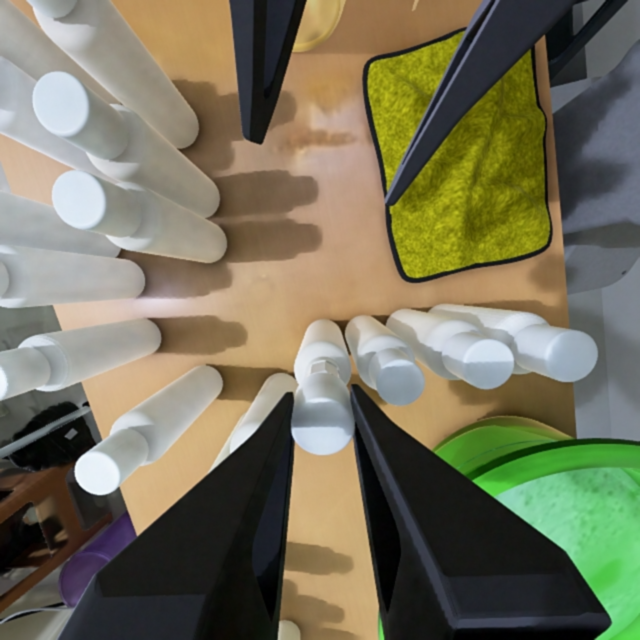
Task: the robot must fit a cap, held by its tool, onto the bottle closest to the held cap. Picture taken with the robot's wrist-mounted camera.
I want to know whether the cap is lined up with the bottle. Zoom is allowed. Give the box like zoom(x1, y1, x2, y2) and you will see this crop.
zoom(270, 330, 380, 440)
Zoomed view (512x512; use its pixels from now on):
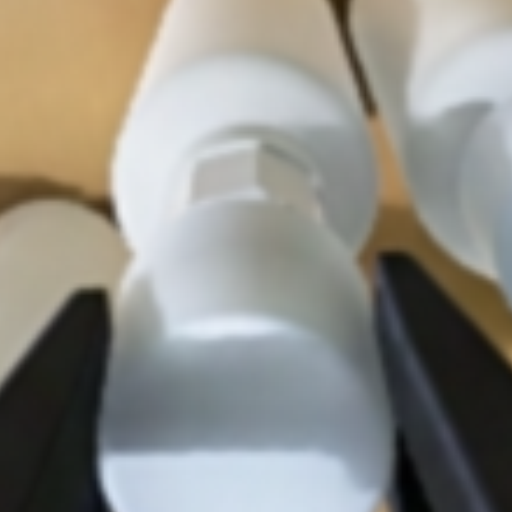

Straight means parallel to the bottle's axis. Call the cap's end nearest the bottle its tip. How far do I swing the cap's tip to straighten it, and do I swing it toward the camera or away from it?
5°, away from the camera

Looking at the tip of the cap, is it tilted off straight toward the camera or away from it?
Toward

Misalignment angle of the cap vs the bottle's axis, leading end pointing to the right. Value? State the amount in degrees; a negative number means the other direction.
-1

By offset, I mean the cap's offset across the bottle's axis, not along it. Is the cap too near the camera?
Yes

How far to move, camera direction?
1.5 mm away from the camera.
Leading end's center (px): (244, 314)
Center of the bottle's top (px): (244, 273)
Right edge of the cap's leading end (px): (370, 316)
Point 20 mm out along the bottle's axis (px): (243, 359)
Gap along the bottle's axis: 13.7 mm
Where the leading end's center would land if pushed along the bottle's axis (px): (245, 259)
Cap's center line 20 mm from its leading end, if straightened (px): (241, 420)
